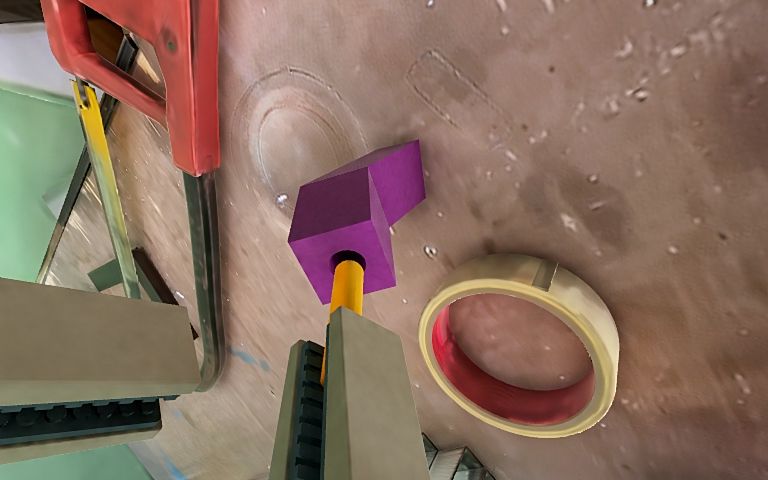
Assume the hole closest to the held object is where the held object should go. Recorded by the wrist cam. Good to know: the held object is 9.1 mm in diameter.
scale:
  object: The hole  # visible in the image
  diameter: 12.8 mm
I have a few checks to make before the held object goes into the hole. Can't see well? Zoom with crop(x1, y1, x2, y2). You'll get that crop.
crop(280, 200, 420, 340)
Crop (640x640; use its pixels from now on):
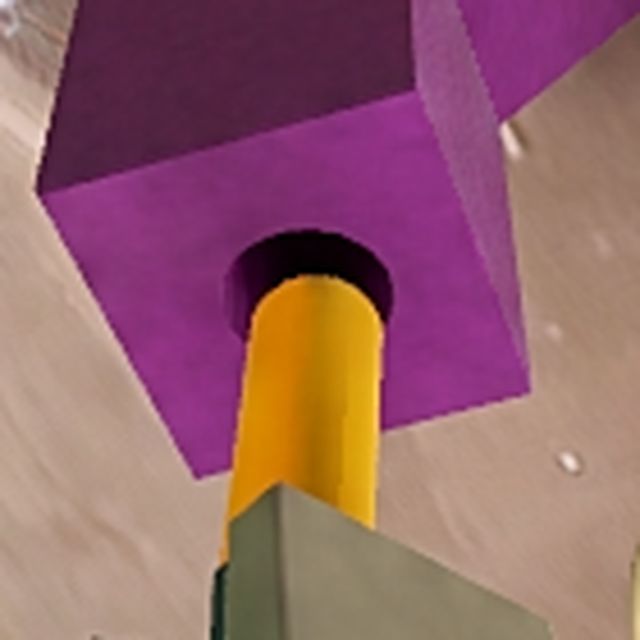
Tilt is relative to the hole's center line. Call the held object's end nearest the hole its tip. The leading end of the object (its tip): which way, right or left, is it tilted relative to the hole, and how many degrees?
Right, 3°
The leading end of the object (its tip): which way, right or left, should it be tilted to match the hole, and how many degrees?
Left, 3°
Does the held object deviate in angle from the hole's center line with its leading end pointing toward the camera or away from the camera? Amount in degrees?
Away, 1°
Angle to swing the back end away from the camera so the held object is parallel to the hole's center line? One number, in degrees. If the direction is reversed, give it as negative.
1
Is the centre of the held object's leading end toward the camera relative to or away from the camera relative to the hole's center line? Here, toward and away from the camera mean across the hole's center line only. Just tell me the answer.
Toward
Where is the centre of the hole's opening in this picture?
(307, 298)
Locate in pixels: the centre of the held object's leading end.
(318, 306)
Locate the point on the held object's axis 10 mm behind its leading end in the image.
(310, 401)
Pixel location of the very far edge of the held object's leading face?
(317, 348)
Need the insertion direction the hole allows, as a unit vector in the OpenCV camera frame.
[-0.06, -0.59, 0.81]
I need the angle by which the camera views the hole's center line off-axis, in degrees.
40°
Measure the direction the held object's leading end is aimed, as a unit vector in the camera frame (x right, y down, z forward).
[-0.02, -0.58, 0.81]
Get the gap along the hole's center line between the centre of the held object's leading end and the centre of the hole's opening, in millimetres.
4.9 mm
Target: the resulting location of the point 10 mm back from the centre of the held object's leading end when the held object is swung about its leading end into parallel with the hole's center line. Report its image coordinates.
(317, 402)
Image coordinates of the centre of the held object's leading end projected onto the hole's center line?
(306, 341)
